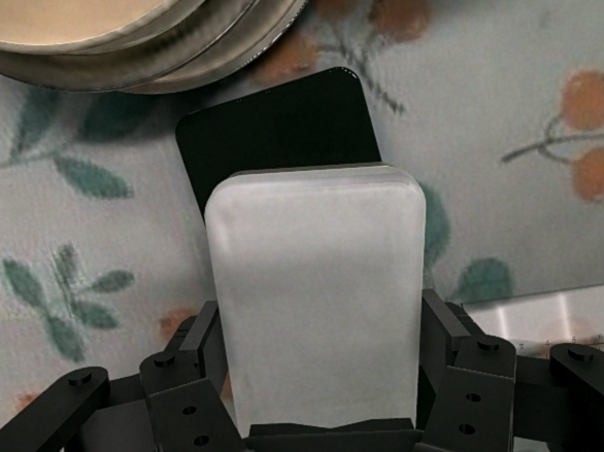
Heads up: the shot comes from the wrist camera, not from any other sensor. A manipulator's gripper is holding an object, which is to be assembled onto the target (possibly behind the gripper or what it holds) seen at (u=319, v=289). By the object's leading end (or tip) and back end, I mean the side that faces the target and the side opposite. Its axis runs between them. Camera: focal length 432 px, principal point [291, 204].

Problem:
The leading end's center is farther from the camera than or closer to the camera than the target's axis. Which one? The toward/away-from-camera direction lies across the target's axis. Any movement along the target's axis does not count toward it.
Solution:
Closer
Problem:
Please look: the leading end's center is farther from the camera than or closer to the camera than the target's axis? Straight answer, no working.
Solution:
Closer
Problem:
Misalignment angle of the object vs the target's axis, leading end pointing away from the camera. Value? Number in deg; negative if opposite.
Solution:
-11.1
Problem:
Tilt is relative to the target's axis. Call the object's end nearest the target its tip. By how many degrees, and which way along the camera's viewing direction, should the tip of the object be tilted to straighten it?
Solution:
11.1° away from the camera
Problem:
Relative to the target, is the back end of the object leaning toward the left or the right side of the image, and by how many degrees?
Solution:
Toward the right side, 5.2 degrees
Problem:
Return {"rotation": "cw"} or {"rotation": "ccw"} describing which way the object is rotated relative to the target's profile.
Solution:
{"rotation": "cw"}
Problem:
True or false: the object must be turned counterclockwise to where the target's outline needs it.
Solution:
True
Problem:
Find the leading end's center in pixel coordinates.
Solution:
[318, 303]
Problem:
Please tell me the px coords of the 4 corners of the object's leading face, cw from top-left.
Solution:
[218, 172], [404, 160], [397, 407], [252, 414]
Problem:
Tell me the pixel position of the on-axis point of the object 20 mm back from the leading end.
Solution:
[321, 340]
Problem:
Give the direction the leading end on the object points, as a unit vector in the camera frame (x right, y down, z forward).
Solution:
[0.01, -0.37, 0.93]
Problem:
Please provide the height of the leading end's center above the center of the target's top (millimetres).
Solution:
15.5 mm
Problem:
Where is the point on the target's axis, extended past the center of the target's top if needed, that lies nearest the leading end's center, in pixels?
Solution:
[317, 305]
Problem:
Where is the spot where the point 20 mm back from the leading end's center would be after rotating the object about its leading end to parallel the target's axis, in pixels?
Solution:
[316, 329]
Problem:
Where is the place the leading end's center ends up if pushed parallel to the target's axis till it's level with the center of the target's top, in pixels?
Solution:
[319, 287]
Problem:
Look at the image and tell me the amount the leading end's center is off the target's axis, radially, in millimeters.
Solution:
0.8 mm
